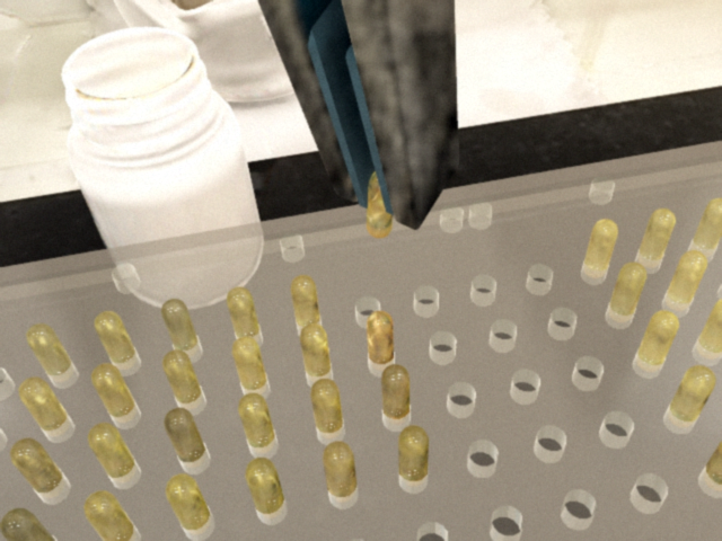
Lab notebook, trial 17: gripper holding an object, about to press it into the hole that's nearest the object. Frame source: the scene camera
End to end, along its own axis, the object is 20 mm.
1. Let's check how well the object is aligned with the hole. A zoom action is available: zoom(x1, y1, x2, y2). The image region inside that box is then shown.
zoom(280, 140, 490, 350)
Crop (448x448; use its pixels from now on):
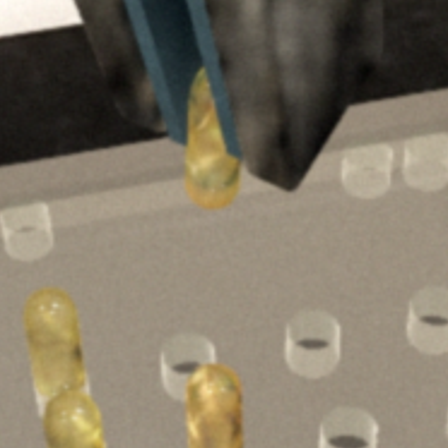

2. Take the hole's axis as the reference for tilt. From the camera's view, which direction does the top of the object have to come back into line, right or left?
Left

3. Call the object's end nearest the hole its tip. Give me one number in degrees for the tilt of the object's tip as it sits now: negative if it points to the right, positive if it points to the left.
+3.5°

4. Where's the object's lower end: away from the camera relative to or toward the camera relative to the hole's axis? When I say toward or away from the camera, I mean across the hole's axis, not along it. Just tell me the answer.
Away

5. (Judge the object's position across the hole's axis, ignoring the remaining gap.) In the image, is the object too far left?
No

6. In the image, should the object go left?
Yes

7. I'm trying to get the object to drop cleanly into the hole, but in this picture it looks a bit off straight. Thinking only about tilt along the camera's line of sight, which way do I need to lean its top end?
Away from the camera

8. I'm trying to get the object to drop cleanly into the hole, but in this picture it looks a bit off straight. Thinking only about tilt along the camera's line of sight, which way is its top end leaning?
Toward the camera
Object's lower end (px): (211, 201)
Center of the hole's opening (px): (187, 353)
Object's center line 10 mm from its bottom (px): (214, 136)
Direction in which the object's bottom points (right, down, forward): [-0.01, 0.64, 0.77]
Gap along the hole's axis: 22 mm
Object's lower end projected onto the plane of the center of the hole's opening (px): (217, 334)
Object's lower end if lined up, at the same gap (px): (179, 220)
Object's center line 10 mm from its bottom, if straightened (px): (208, 133)
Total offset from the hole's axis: 5 mm
